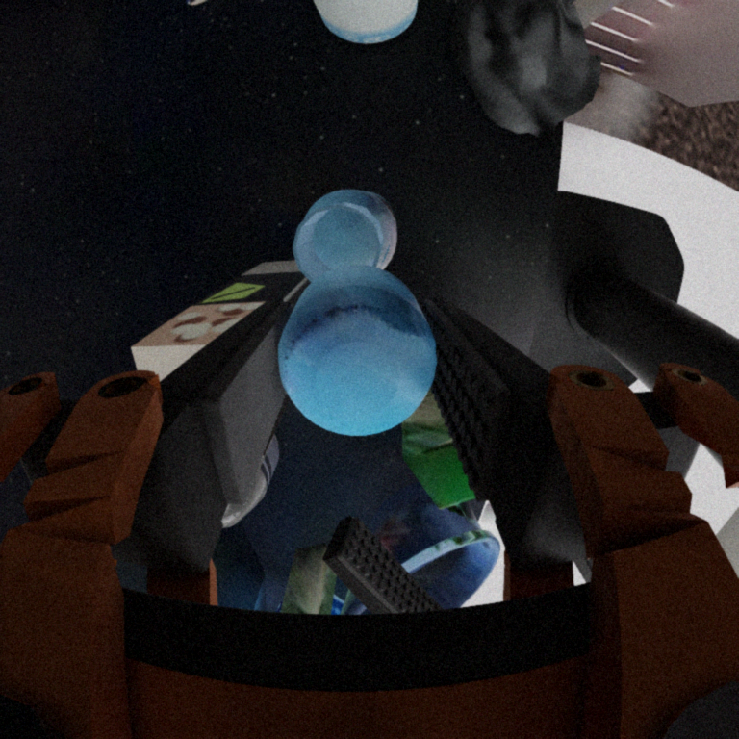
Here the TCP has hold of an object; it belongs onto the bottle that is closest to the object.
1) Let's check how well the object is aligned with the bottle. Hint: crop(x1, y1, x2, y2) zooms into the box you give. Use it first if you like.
crop(200, 90, 520, 410)
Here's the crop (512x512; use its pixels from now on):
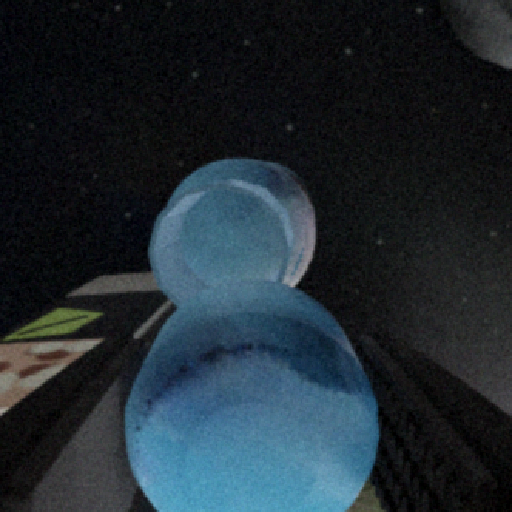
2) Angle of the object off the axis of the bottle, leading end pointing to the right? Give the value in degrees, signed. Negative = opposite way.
-5
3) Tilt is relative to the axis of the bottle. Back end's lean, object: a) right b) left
a
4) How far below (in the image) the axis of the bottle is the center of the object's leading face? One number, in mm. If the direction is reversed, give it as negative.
19.3
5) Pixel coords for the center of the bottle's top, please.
(218, 253)
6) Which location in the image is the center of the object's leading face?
(251, 382)
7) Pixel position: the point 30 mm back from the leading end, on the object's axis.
(251, 456)
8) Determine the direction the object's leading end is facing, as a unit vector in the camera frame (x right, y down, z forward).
[-0.03, -0.44, 0.90]
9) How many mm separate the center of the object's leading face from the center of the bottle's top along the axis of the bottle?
Can't tell exactly when looking along the axis: about 30 to 45 mm. A side view would settle it.
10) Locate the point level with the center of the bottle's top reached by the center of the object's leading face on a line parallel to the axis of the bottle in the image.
(264, 334)
